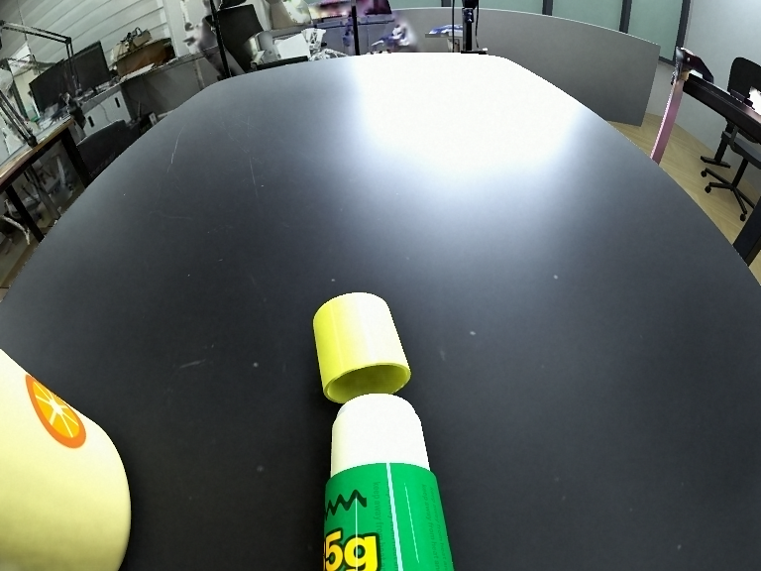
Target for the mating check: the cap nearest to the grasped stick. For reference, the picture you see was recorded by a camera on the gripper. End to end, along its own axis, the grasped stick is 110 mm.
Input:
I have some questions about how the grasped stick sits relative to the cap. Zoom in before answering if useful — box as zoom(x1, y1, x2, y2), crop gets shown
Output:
zoom(190, 231, 530, 571)
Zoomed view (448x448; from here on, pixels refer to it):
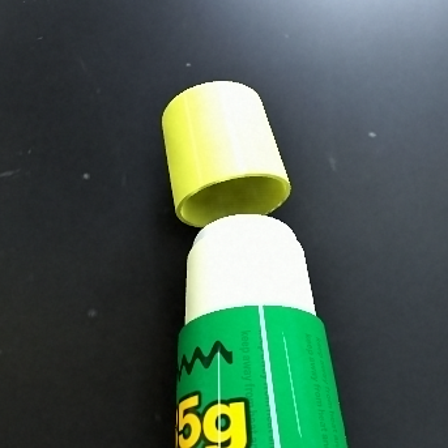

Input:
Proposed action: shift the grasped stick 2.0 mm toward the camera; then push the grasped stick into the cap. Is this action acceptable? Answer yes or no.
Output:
No. That move goes the wrong way. Swing the grasped stick's rear end 8.1 deg right and 19.7 deg away from the camera, pivoting on its leading end. Move the grasped stick 2.0 mm away from the camera. Then push it straight in.
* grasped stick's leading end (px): x=244, y=246
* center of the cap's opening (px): x=234, y=203
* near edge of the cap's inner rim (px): x=228, y=179
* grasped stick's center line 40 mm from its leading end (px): x=257, y=405
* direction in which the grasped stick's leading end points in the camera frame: [-0.07, -0.48, 0.87]
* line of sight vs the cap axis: 65.5 deg
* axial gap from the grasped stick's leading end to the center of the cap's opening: 12.7 mm
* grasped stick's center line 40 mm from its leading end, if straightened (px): x=290, y=407
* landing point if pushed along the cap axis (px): x=232, y=200
